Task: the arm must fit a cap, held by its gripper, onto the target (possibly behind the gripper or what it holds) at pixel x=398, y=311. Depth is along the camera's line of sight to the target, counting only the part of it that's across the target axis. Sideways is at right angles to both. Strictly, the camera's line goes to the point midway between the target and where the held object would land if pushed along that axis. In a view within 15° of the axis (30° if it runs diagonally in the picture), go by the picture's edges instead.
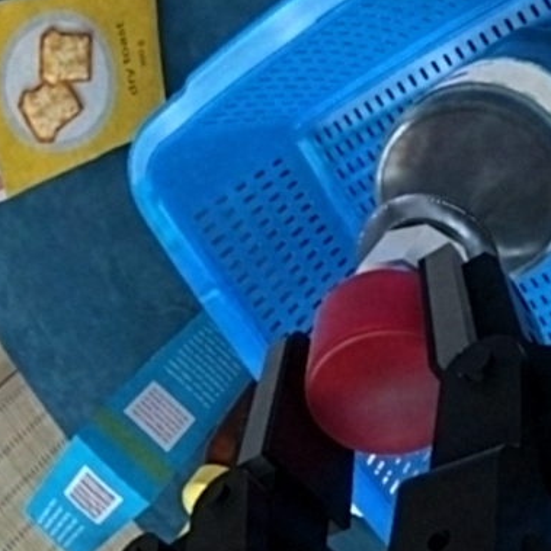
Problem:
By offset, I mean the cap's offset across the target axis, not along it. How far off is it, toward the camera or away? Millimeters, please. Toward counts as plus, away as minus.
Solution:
-2 mm

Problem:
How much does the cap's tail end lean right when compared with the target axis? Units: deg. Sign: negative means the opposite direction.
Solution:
16.7

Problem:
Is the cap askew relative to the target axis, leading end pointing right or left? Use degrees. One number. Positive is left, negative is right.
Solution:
16.7

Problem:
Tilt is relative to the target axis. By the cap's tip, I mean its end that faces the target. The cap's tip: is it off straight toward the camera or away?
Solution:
Away, by 9.2°.

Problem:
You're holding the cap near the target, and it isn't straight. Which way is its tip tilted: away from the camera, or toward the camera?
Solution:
away

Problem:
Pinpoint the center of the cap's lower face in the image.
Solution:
(387, 334)

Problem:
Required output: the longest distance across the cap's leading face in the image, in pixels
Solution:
148

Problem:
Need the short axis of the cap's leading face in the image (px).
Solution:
125

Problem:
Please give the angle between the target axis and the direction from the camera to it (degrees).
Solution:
35.2

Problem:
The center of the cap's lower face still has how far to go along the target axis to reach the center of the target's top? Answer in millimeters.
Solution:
5 mm

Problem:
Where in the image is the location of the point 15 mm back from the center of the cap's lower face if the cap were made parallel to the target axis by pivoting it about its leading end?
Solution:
(361, 376)

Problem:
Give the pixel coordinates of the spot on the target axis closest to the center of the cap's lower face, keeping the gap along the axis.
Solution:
(389, 324)

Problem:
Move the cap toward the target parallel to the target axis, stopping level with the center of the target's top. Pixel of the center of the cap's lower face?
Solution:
(395, 321)

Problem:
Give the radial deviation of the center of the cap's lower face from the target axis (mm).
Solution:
3
